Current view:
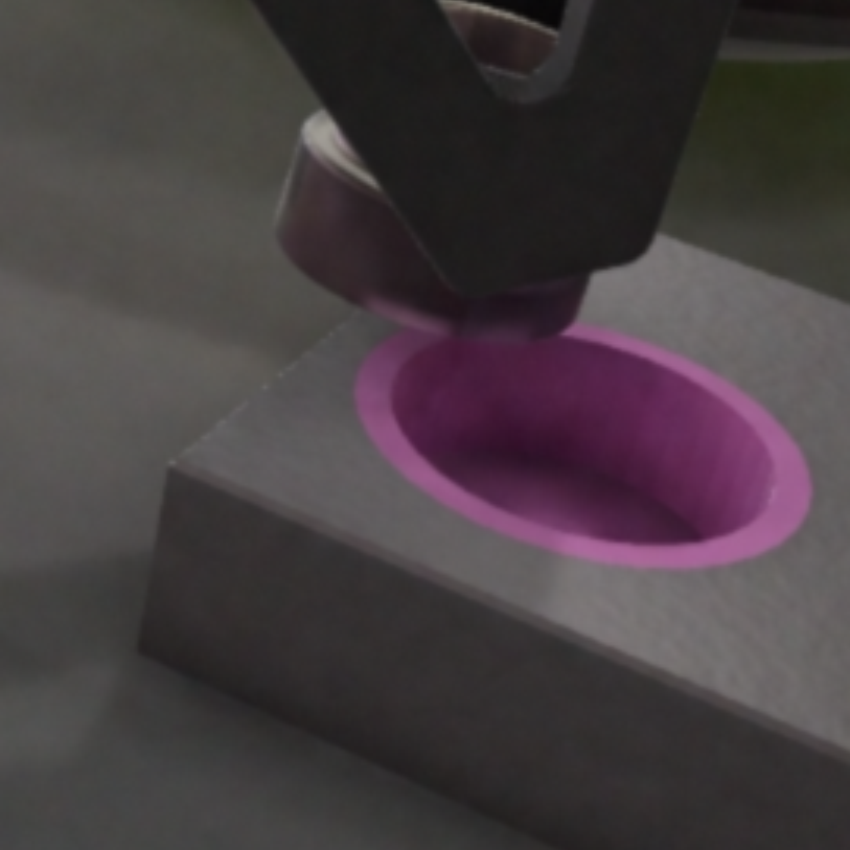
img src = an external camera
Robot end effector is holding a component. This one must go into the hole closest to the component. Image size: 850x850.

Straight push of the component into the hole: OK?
No. Tilt the component's back end 4° to the left and 5° nearer to the camera, pivoting on its bottom. Shift the component 14.8 mm to the right and 8.4 mm nearer to the camera. Then guide it straight in.
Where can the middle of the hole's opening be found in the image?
(583, 430)
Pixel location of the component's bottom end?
(424, 271)
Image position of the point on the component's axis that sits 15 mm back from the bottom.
(482, 92)
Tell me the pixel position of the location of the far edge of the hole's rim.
(598, 342)
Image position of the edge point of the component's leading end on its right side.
(575, 321)
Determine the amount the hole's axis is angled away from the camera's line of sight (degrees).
61°
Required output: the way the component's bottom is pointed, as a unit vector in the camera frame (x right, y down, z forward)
[-0.27, 0.85, 0.44]
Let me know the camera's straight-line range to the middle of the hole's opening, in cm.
15.7 cm
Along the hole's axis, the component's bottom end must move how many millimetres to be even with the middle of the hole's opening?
5.4 mm
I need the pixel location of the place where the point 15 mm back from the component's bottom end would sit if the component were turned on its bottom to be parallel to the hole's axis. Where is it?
(466, 93)
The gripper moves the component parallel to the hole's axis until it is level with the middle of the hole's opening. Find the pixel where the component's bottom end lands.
(410, 332)
